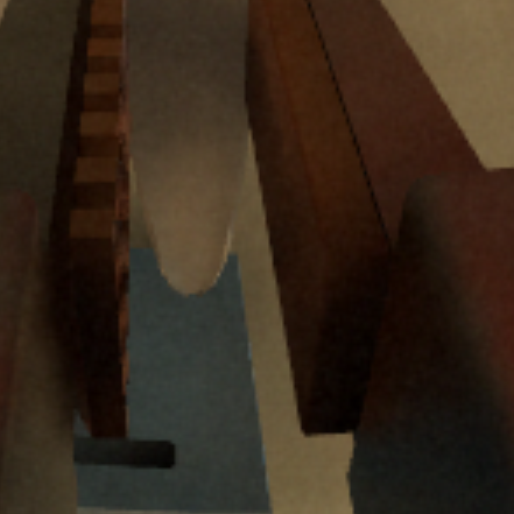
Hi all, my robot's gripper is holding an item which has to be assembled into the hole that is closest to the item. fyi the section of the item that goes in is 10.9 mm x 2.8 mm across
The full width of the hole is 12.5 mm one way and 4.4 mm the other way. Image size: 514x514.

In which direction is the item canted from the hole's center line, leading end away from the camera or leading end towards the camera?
Away
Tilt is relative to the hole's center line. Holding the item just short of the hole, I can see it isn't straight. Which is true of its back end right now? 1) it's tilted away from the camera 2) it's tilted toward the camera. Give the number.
2
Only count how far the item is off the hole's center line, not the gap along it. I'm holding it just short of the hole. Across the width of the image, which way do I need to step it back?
To the left.
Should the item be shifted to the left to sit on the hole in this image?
Yes
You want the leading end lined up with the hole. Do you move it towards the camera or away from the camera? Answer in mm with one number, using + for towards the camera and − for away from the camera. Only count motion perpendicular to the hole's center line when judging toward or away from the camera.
3
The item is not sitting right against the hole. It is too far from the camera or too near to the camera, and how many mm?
Too far from the camera, by 3 mm.
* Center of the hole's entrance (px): (120, 451)
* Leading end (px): (192, 287)
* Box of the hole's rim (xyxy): [63, 434, 176, 468]
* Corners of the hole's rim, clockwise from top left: (65, 434), (175, 440), (176, 468), (63, 462)
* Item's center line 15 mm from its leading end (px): (189, 173)
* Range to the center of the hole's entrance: 10.8 cm
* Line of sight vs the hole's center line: 41°
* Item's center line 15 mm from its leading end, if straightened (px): (208, 162)
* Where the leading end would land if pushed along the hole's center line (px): (172, 438)
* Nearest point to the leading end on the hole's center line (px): (132, 300)
